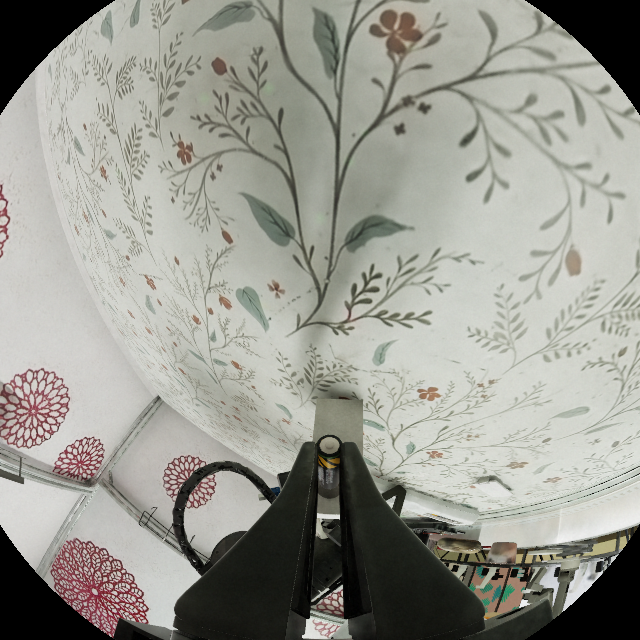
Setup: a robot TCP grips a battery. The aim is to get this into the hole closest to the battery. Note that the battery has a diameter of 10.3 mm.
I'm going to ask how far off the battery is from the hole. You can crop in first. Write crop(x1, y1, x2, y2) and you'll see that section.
crop(270, 450, 370, 550)
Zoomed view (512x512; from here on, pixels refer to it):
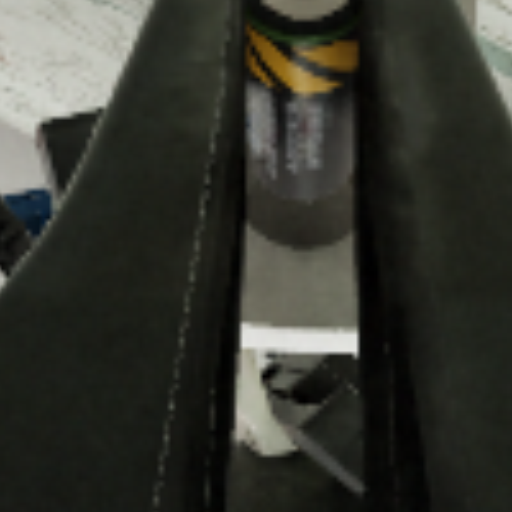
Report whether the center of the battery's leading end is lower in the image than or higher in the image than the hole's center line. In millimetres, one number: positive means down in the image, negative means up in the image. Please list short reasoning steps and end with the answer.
Leading end at (303, 156), hole at (305, 183)
Gap along the axis ≈ 15.8 mm
Pushed straight in, it lands at (301, 183)
Its miss has a component of 0.8 px up in the image
Scale that way ≈ 8.36 px/mm
Offset = 0.8 / 8.36 = 0.1 mm
Answer: -0.1
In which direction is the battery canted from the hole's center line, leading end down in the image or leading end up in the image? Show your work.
Leading end at (303, 156)
30 mm back along its center line: (304, 44)
If it were straight, that would be at (307, 86)
The difference has a component of 43.0 px up in the image
At about 11.37 px/mm, that's 43.0 / 11.37 = 3.8 mm
Its tail end leans asin(3.8 / 30) = 7° that way, so its leading end points down in the image
Answer: Down
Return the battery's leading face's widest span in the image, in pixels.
103 px
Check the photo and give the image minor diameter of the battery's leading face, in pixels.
91 px
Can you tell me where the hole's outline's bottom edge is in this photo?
(306, 249)
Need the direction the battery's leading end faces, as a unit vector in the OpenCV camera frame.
[0.03, 0.81, 0.59]
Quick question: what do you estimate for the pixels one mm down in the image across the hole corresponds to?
8.4
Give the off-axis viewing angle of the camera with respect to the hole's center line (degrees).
10°
